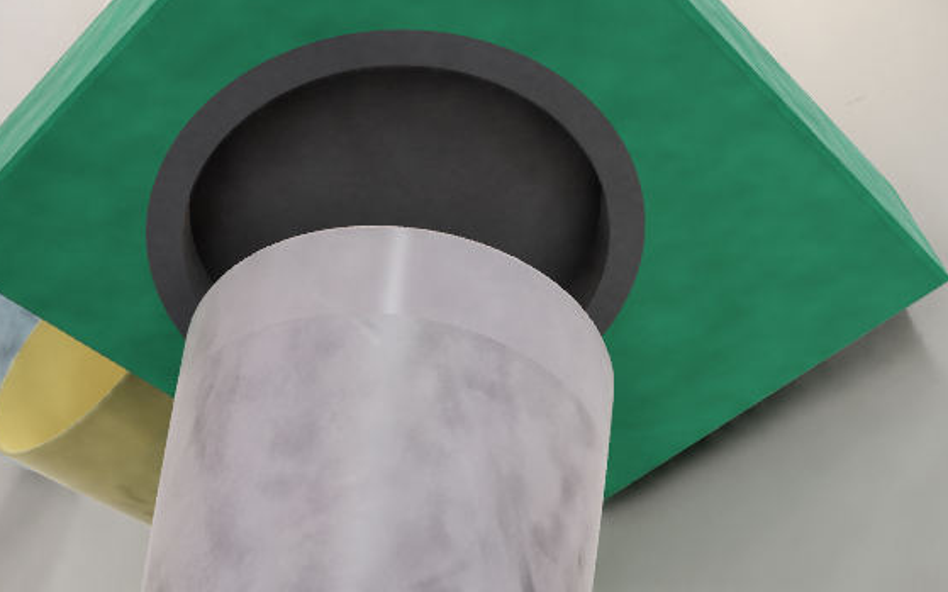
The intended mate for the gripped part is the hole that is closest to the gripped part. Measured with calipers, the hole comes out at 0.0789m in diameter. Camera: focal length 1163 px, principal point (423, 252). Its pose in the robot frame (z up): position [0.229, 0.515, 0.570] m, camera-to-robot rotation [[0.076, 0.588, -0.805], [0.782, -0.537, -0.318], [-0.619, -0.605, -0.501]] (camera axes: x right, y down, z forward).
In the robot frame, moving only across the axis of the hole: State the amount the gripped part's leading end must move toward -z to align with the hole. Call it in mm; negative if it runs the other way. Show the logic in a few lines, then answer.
Move to the right ≈ 0.8 mm, along [0.04, 0.79, -0.61]
Move away from the viewer ≈ -12.8 mm, along [-0.03, -0.61, -0.79]
z: 0.8 × -0.61 + -12.8 × -0.79 = 9.6 mm
So: -9.6
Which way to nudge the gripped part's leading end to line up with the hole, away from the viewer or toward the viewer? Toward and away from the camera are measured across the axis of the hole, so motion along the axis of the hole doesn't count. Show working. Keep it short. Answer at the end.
Leading end at (397, 383), hole at (397, 254)
Gap along the axis ≈ 20.9 mm
Pushed straight in, it lands at (395, 307)
Its miss has a component of 52.7 px away from the viewer
Scale that way ≈ 4.12 px/mm
Offset = 52.7 / 4.12 = 12.8 mm
So: toward
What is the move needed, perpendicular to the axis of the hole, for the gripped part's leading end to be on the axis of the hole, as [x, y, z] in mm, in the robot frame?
[0.4, 8.4, 9.7]
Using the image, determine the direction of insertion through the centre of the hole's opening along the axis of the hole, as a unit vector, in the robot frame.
[-1.00, 0.05, 0.00]
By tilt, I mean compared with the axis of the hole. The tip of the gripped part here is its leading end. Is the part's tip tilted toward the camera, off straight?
Yes.
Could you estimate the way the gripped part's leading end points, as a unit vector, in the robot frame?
[-0.98, 0.20, -0.01]
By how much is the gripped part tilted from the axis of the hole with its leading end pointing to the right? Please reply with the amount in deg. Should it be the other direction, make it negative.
+8
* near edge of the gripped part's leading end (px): (389, 222)
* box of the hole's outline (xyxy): [183, 65, 609, 404]
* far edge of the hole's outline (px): (402, 405)
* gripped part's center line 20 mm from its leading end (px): (384, 475)
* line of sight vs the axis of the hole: 38°
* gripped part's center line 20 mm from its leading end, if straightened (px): (400, 469)
